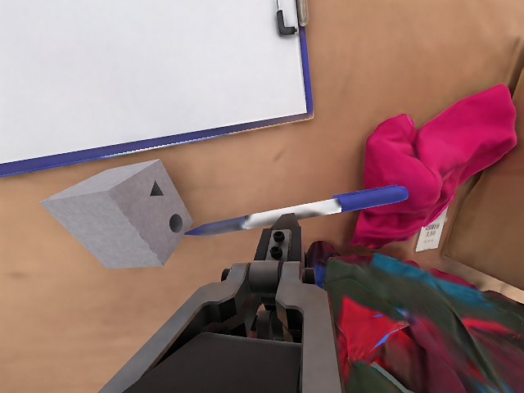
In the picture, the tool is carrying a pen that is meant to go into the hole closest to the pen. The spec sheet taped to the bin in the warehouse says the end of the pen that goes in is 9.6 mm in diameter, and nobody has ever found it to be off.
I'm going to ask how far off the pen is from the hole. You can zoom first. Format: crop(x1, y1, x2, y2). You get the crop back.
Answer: crop(150, 180, 250, 280)
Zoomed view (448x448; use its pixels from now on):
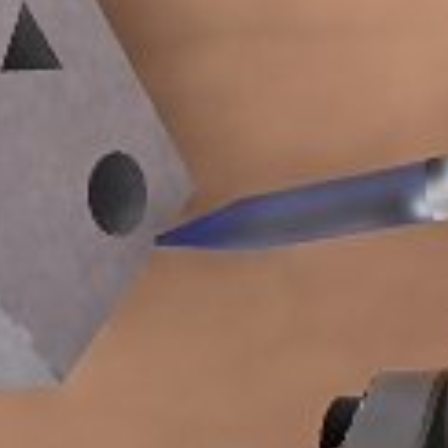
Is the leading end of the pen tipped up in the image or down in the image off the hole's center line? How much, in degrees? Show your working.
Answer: Leading end at [156, 241]
30 mm back along its center line: [328, 209]
If it were straight, that would be at [320, 225]
The difference has a component of 15.4 px up in the image
At about 6.26 px/mm, that's 15.4 / 6.26 = 2.5 mm
Its rear end leans asin(2.5 / 30) = 5° that way, so its leading end points down in the image
So: 5° down
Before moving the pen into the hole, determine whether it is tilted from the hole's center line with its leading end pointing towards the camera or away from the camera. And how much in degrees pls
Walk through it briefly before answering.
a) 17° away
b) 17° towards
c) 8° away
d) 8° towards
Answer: If it were straight, the pen would be seen about 53° from end-on
It's seen about 61° from end-on
Its rear end leans 61 - 53 = 8° away from the camera, so its leading end points towards the camera
So: d
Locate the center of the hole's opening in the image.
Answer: [118, 194]
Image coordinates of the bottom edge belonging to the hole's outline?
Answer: [120, 237]
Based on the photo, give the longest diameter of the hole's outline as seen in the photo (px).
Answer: 86
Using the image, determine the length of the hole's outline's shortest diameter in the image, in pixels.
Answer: 59
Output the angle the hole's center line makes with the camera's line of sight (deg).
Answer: 51
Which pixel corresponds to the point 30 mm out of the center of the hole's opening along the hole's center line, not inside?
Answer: [281, 176]
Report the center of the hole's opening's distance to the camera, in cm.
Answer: 15.0 cm
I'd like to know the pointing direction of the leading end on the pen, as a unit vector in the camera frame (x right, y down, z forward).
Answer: [-0.98, 0.19, 0.08]
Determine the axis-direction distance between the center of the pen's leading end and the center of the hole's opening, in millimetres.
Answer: 5.1
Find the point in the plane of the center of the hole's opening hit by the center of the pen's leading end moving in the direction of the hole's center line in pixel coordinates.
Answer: [129, 243]
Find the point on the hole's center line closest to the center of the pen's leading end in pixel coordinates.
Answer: [145, 191]
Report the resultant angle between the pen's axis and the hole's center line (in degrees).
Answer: 9
